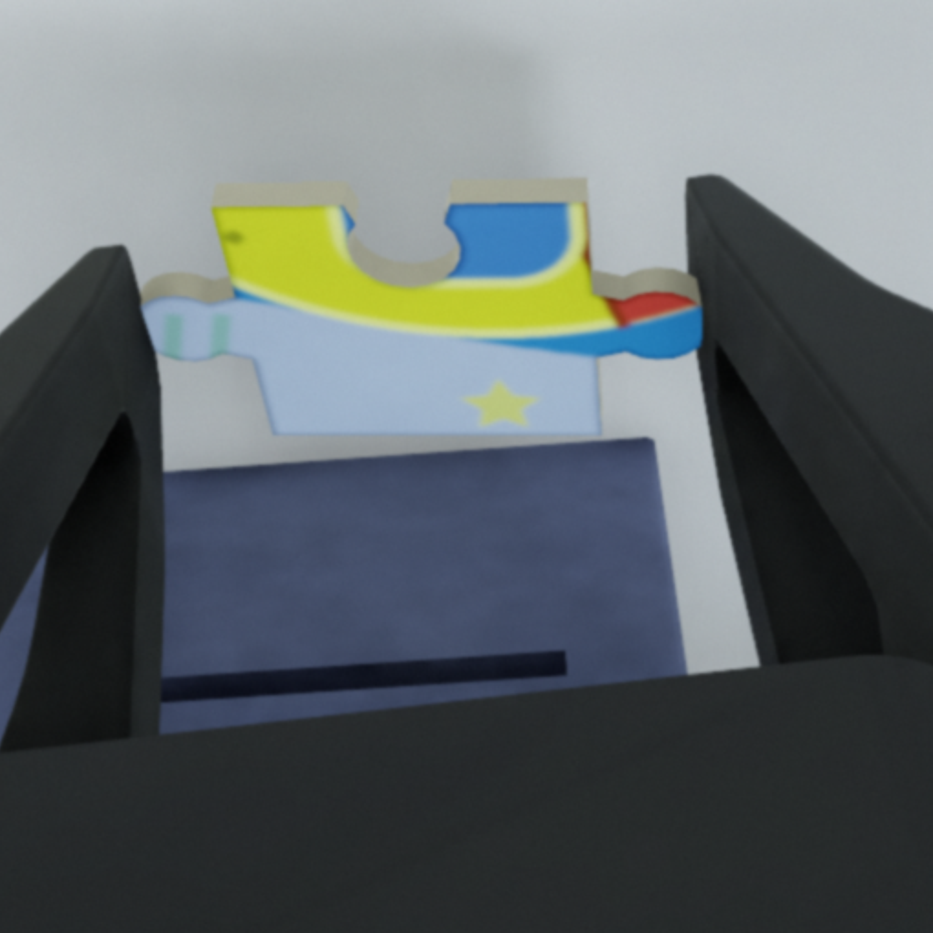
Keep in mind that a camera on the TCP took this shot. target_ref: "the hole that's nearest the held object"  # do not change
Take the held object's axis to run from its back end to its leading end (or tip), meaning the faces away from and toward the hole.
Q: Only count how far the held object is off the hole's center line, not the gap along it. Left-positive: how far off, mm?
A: -14 mm
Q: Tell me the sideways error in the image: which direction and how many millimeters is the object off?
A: Right, 14 mm
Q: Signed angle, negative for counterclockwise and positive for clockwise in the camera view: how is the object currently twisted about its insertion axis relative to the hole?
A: 6°
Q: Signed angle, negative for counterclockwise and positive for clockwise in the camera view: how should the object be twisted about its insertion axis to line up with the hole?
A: -6°
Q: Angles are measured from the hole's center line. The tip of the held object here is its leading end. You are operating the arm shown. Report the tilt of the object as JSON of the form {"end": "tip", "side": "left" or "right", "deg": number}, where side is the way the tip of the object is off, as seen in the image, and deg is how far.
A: {"end": "tip", "side": "right", "deg": 3}
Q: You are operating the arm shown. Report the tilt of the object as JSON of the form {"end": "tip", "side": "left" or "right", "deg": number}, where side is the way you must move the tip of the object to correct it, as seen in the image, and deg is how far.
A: {"end": "tip", "side": "left", "deg": 3}
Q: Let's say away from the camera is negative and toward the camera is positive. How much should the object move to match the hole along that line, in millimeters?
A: -2 mm
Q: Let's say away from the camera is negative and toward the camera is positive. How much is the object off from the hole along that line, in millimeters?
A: +2 mm
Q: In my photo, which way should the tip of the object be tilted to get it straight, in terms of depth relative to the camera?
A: Toward the camera
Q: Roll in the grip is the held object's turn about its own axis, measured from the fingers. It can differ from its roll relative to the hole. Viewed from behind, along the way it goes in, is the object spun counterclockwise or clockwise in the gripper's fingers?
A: clockwise
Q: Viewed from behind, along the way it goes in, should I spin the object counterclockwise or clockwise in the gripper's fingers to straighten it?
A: counterclockwise
